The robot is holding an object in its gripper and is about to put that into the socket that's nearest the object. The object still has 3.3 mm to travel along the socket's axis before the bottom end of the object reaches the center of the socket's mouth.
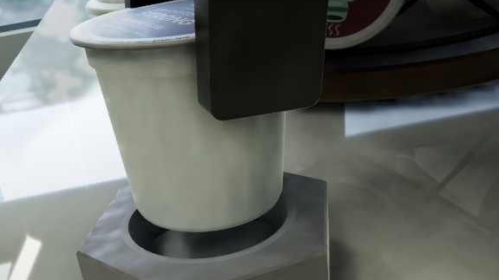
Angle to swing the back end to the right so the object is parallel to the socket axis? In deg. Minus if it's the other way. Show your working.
Bottom at (208, 196)
30 mm back along its center line: (193, 79)
If it were straight, that would be at (191, 79)
The difference has a component of 2.4 px to the right
At about 4.43 px/mm, that's 2.4 / 4.43 = 0.5 mm
Its back end leans asin(0.5 / 30) = 1° that way, so its bottom points to the left
So: -1

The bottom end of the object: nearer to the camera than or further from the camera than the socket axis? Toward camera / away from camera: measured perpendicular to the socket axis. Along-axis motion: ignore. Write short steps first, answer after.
Bottom at (208, 196), socket at (206, 213)
Gap along the axis ≈ 3.3 mm
Pushed straight in, it lands at (210, 207)
Its miss has a component of 5.8 px further from the camera
Scale that way ≈ 1.92 px/mm
Offset = 5.8 / 1.92 = 3.0 mm
So: Further

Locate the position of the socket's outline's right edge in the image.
(286, 202)

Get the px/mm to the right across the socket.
4.0

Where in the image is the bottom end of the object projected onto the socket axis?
(205, 202)

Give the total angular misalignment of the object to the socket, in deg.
1°
